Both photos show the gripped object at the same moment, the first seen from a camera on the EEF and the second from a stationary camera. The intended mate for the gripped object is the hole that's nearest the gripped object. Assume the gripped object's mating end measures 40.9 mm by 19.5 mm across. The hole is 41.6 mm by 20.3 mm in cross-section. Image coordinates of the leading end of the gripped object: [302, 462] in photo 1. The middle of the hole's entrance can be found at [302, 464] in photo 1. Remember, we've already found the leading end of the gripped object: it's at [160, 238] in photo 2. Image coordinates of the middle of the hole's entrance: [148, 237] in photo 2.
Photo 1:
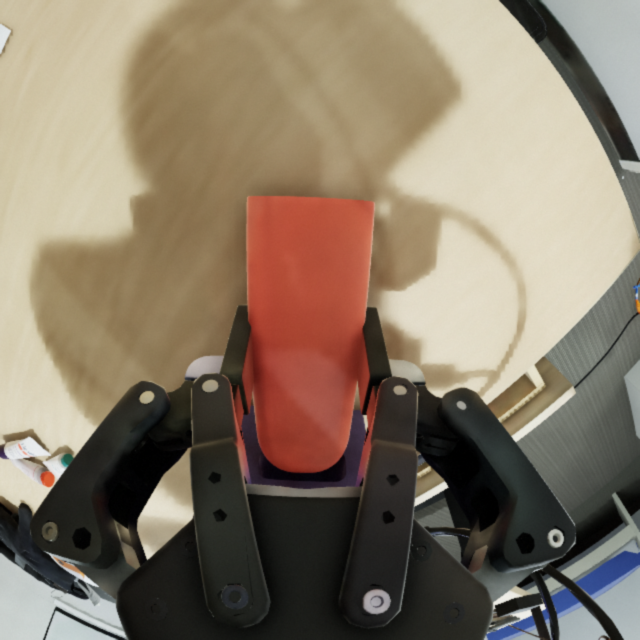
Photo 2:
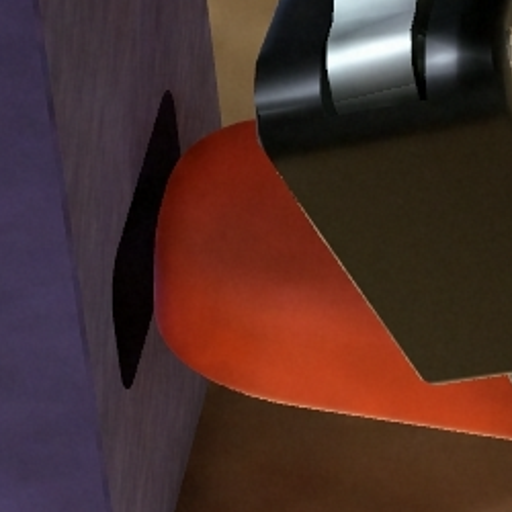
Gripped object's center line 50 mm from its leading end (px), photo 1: [305, 369]
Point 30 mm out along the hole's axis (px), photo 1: [303, 419]
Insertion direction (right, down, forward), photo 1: [-0.05, 0.90, 0.43]
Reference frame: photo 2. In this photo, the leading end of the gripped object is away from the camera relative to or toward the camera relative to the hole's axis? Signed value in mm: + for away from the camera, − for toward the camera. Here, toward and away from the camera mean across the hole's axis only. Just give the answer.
0
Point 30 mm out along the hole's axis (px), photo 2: [388, 246]
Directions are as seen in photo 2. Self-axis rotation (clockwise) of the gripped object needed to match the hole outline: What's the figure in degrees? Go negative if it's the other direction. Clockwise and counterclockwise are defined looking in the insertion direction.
+2
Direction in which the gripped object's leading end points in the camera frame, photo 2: [-0.98, -0.13, 0.14]
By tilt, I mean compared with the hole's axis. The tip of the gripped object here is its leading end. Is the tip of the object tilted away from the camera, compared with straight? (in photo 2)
No
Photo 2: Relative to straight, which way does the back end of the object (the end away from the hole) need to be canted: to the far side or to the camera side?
Camera side
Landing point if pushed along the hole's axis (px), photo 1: [302, 464]
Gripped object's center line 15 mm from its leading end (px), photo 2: [280, 254]
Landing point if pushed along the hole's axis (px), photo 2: [147, 238]
